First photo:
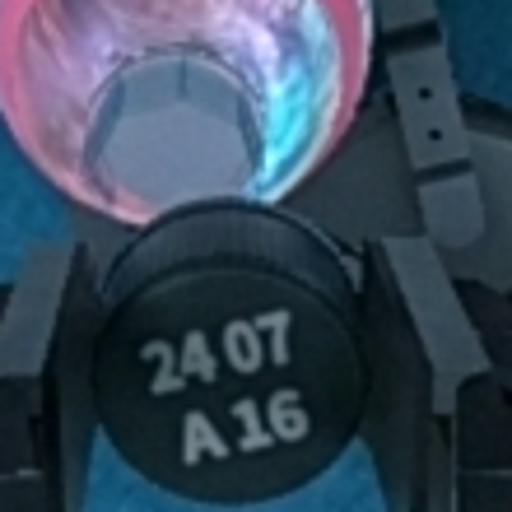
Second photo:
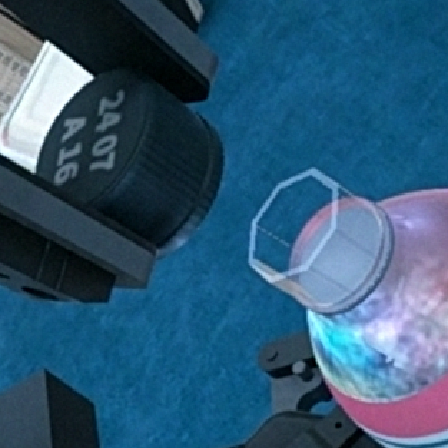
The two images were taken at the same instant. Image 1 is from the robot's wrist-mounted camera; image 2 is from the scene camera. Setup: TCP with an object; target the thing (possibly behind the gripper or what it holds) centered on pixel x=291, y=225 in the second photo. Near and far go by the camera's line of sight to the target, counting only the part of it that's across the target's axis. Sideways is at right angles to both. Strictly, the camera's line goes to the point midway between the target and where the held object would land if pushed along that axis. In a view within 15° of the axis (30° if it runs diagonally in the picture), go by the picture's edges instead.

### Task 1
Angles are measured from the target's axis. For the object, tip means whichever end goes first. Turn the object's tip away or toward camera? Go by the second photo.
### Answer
toward
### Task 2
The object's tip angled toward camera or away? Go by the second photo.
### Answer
away
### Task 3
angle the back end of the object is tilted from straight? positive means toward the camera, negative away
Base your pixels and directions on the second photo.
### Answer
+6°
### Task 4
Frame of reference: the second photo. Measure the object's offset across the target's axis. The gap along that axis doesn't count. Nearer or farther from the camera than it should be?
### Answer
farther
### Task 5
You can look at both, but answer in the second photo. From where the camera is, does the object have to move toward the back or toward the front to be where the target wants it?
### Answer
front
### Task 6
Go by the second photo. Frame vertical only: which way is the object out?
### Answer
Toward the bottom
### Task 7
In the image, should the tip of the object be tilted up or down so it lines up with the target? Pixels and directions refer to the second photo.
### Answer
up
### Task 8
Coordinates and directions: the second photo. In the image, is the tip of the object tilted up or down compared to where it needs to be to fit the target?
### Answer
down
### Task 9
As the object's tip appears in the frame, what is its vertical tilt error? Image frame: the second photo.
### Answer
Tip tilted down
